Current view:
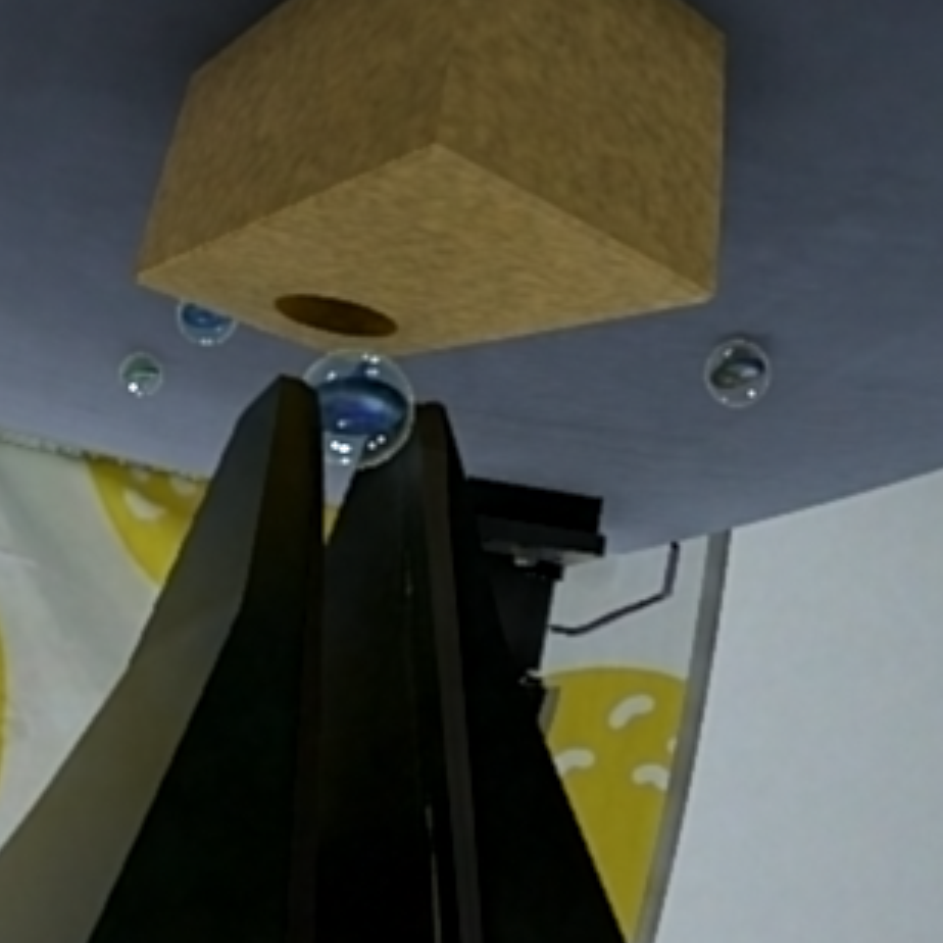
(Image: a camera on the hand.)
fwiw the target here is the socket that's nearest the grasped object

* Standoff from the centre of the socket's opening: 4 mm
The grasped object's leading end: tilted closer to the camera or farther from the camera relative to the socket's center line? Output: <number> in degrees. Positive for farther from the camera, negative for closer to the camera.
24
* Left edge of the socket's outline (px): [273, 303]
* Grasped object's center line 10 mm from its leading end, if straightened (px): [337, 439]
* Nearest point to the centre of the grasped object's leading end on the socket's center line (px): [328, 350]
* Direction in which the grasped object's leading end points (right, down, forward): [0.00, -0.73, 0.68]
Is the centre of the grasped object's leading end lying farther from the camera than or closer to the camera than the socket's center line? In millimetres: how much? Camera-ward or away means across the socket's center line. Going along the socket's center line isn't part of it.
Farther, 2 mm
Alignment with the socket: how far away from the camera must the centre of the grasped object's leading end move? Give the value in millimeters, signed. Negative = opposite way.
-2
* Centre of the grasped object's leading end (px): [354, 360]
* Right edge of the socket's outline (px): [398, 330]
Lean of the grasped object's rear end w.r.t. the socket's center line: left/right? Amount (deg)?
Right, 9°
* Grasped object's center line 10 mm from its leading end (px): [354, 429]
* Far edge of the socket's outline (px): [333, 333]
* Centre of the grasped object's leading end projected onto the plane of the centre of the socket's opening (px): [360, 327]
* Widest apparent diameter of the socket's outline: 128 px
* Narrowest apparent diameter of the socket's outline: 35 px
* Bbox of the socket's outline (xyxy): [273, 294, 398, 337]
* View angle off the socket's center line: 74°
